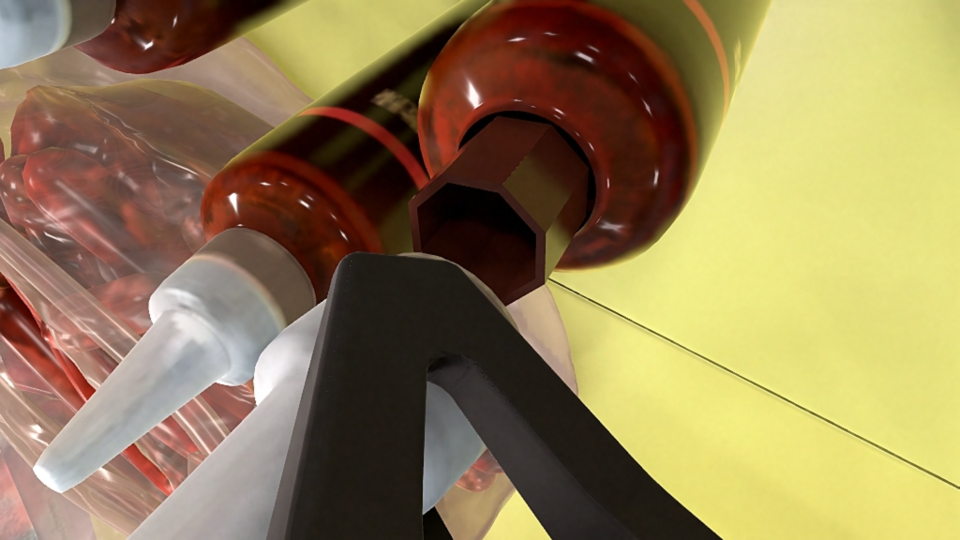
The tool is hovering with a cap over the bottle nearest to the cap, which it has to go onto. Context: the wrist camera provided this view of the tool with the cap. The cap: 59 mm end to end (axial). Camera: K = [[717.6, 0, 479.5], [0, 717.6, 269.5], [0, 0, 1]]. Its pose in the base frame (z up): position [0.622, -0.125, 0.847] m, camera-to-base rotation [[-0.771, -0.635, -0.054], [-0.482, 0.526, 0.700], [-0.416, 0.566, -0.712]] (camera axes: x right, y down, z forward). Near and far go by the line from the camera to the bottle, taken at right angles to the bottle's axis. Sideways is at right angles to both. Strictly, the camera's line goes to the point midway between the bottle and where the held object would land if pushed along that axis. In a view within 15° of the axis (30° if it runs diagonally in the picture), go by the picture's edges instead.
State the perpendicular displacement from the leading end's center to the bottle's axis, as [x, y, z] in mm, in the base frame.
[5.0, -6.8, 0.0]
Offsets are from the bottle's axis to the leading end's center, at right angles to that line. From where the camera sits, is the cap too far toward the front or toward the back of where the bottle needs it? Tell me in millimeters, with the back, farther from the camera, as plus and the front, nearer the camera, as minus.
+7 mm
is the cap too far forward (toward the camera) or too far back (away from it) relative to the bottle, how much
too far back, 7 mm
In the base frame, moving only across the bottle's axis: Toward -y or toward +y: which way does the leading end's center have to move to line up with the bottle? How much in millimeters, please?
-y, 7 mm
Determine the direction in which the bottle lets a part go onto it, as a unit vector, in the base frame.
[0.00, 0.00, -1.00]
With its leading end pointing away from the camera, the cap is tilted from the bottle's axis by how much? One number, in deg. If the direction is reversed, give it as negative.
4.9
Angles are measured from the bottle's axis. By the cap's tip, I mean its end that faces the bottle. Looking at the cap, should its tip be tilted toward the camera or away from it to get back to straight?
toward
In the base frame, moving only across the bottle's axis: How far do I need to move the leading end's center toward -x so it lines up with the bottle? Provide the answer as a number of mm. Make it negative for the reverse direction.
-5
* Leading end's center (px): (439, 345)
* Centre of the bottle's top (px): (475, 242)
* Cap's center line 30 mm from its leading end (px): (281, 486)
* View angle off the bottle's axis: 43.1°
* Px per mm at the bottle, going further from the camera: 5.2
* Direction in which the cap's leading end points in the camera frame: [0.51, -0.41, 0.76]
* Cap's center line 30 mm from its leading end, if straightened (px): (310, 526)
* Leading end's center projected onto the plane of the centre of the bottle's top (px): (479, 289)
